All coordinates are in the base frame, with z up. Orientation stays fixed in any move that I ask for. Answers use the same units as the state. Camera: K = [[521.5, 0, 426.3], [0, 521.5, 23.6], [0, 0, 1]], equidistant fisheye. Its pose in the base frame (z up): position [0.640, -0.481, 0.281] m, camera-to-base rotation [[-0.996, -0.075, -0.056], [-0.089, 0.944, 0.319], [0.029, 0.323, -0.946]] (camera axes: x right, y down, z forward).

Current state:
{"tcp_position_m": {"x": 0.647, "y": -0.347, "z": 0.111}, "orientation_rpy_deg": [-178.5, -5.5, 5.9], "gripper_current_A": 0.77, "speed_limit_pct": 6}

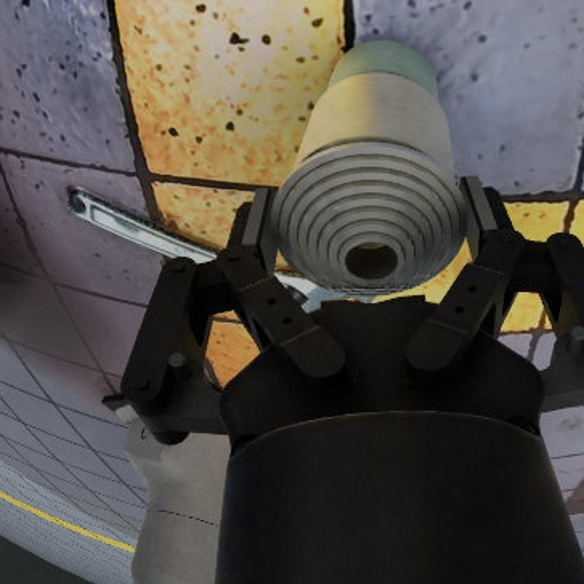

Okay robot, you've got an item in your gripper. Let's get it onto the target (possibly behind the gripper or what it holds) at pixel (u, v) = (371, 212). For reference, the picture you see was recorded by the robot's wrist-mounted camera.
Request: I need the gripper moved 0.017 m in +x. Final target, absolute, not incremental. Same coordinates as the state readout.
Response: {"x": 0.664, "y": -0.347, "z": 0.111}
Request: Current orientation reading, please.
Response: [-178.5, -5.5, 5.9]
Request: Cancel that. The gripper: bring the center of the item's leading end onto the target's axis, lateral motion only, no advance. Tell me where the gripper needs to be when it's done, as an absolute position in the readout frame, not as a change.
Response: {"x": 0.647, "y": -0.347, "z": 0.111}
